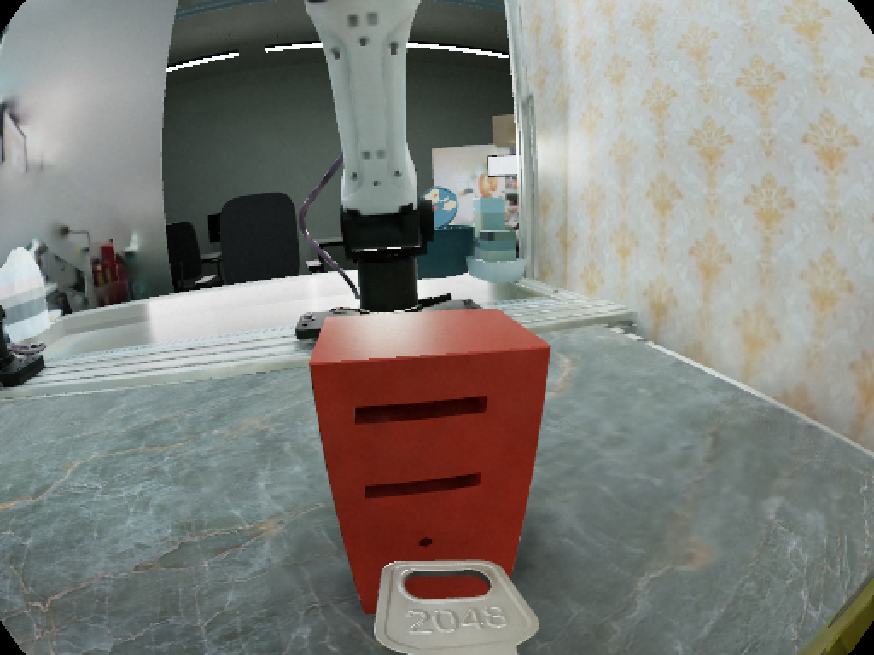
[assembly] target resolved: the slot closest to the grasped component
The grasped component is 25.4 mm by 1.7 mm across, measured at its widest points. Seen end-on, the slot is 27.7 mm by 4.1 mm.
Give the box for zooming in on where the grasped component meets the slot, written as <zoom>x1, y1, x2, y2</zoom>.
<zoom>270, 315, 610, 655</zoom>
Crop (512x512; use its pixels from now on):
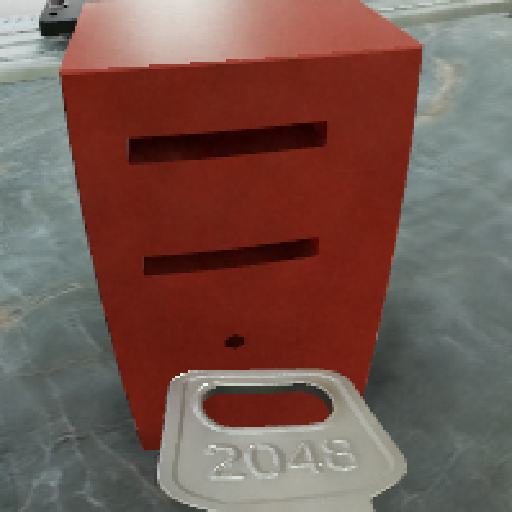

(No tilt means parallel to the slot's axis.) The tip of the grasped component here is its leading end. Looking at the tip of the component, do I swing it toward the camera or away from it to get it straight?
Toward

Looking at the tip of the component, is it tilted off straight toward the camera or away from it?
Away

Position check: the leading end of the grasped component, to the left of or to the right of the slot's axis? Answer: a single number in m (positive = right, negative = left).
-0.0004

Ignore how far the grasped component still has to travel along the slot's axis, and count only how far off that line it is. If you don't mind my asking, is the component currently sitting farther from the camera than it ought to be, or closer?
closer

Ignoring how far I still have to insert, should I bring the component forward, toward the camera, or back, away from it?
I should bring it back.

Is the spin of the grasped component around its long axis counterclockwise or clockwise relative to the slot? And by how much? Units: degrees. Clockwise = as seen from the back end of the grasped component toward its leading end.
Clockwise, 12°

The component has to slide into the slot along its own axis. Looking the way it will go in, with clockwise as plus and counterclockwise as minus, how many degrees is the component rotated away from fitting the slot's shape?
+12°
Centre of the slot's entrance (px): x=232, y=258
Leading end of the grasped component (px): x=259, y=374
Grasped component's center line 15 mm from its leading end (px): x=287, y=477
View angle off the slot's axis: 43°
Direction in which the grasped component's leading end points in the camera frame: [-0.17, -0.21, 0.96]
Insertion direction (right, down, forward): [-0.19, -0.28, 0.94]
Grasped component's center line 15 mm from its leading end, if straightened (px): x=289, y=482
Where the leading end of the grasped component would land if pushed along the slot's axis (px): x=225, y=244
